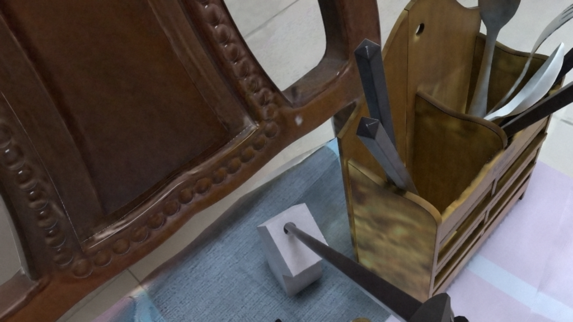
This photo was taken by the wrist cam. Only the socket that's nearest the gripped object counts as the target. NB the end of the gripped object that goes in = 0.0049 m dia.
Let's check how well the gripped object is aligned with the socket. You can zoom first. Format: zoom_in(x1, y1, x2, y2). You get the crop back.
zoom_in(230, 160, 330, 260)
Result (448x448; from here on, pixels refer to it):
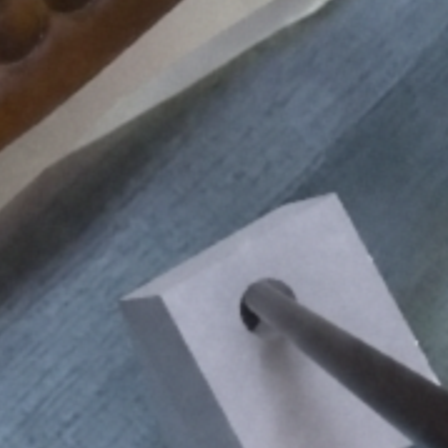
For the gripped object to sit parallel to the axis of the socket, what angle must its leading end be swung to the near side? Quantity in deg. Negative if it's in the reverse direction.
+6
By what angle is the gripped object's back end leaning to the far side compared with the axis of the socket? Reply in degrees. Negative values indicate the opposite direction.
-6
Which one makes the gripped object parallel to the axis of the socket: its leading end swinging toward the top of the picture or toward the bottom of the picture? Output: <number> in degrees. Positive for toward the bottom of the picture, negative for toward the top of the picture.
+8
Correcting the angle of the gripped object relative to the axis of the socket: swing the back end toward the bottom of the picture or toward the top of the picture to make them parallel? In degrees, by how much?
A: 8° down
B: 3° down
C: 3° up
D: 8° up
D
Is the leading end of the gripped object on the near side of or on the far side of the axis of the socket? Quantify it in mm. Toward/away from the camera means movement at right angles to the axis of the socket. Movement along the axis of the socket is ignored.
Near side, 1.8 mm
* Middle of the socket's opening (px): (269, 308)
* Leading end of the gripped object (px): (257, 296)
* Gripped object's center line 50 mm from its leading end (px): (326, 344)
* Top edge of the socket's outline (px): (266, 277)
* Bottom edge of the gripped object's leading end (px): (259, 311)
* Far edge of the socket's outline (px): (298, 305)
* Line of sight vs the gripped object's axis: 12°
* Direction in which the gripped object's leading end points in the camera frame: [-0.17, 0.01, 0.98]
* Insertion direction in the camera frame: [-0.26, 0.15, 0.95]
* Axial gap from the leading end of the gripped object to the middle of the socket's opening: 0.9 mm
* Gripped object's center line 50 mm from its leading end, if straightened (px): (359, 285)
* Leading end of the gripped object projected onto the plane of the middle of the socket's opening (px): (256, 296)
